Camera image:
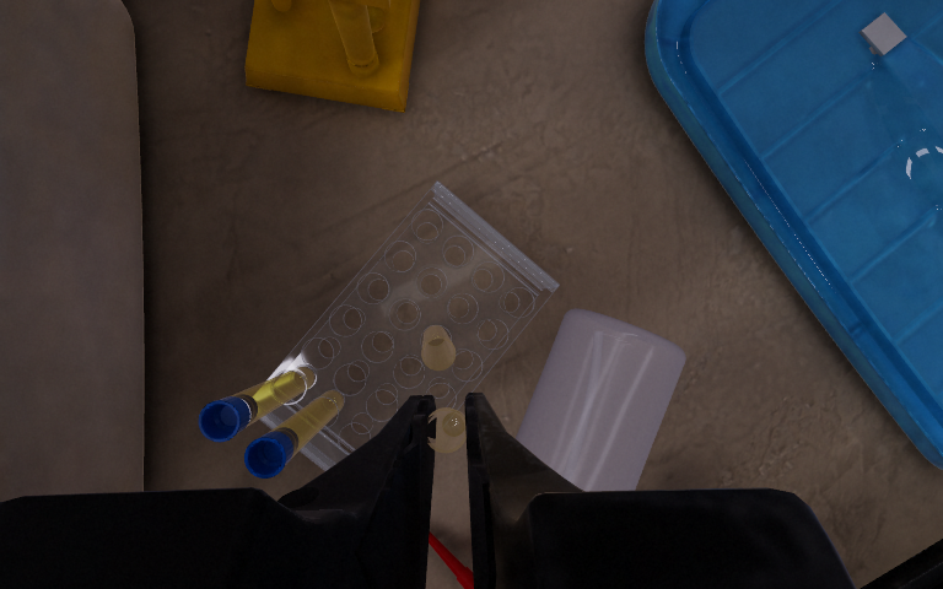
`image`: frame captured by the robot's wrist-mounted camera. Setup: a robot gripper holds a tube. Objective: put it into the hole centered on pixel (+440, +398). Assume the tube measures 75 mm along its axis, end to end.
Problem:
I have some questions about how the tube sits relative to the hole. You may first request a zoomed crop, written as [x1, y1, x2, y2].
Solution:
[370, 360, 500, 490]
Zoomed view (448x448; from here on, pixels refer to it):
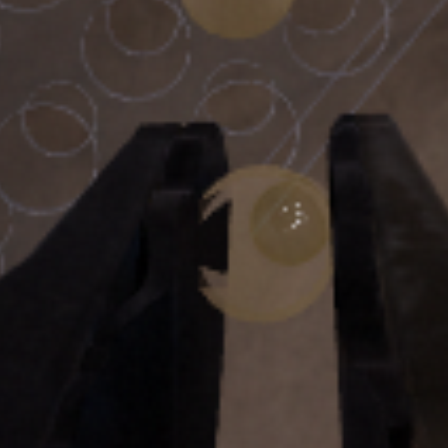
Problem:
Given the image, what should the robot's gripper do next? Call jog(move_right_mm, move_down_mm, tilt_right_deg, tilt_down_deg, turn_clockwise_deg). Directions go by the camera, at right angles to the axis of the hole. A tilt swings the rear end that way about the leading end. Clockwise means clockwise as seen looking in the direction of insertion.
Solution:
jog(-5.5, -8.5, 5, 13, 0)
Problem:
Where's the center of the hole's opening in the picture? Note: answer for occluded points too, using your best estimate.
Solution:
x=244, y=135
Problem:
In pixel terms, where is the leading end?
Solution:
x=291, y=222
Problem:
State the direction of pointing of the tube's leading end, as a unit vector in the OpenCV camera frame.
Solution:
[0.00, 0.24, 0.97]
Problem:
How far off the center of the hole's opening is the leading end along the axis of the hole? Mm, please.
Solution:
Can't tell exactly when looking along the axis: roughly 1 to 24 mm. A side view would settle it.
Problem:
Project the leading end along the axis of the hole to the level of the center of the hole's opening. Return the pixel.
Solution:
x=286, y=200
